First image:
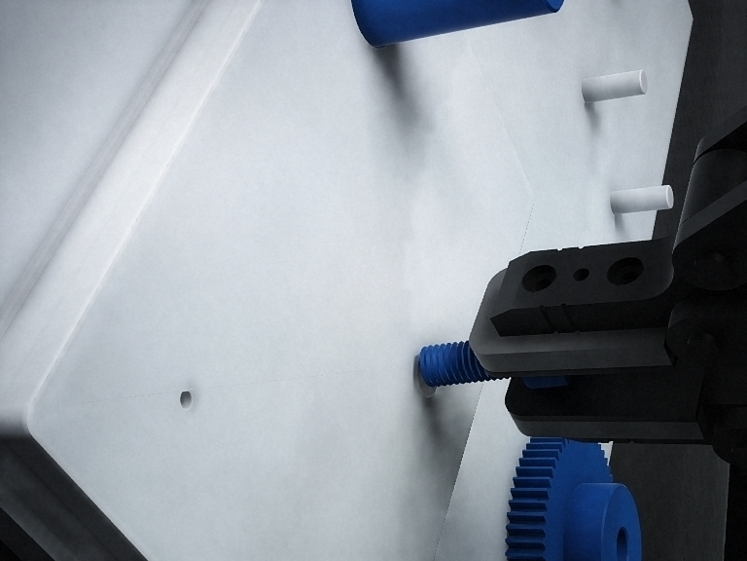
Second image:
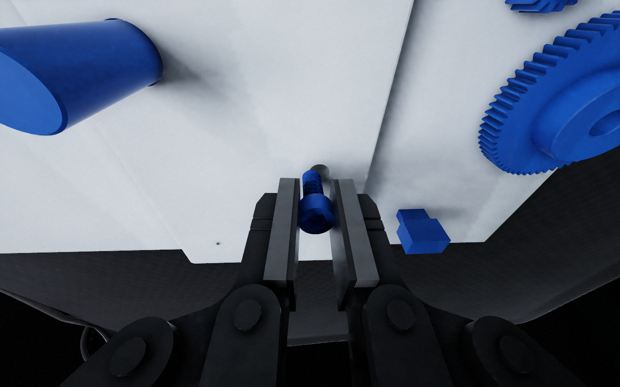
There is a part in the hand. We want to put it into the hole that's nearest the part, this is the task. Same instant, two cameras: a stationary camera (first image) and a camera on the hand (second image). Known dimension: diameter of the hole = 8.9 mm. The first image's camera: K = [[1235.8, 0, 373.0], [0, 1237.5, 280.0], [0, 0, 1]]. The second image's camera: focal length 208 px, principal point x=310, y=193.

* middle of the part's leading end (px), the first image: x=427, y=366
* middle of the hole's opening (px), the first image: x=428, y=373
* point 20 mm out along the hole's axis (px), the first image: x=522, y=369
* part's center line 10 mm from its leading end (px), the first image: x=475, y=360
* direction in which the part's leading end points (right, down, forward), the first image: [-0.90, 0.14, 0.41]
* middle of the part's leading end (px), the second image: x=311, y=177
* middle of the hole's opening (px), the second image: x=319, y=172
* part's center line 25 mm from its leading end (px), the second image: x=315, y=215
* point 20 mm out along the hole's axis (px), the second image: x=323, y=204
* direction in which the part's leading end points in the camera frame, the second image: [-0.06, -0.60, 0.80]
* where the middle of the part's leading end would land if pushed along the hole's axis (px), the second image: x=311, y=175
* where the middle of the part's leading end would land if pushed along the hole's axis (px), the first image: x=420, y=366

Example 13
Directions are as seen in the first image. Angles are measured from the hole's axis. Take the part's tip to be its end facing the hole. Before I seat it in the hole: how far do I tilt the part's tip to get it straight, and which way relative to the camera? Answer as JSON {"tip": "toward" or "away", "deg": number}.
{"tip": "away", "deg": 4}

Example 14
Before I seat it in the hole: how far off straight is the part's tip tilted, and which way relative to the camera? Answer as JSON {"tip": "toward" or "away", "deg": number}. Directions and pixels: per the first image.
{"tip": "toward", "deg": 4}

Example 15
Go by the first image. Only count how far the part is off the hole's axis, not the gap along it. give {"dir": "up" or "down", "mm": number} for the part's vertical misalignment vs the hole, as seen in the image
{"dir": "up", "mm": 1.4}

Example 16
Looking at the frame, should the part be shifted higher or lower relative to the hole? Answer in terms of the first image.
Lower

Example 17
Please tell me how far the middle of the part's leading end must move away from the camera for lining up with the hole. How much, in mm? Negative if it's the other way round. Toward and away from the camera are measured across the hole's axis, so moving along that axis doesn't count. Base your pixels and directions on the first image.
3.5

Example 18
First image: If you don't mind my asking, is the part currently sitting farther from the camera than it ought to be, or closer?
closer
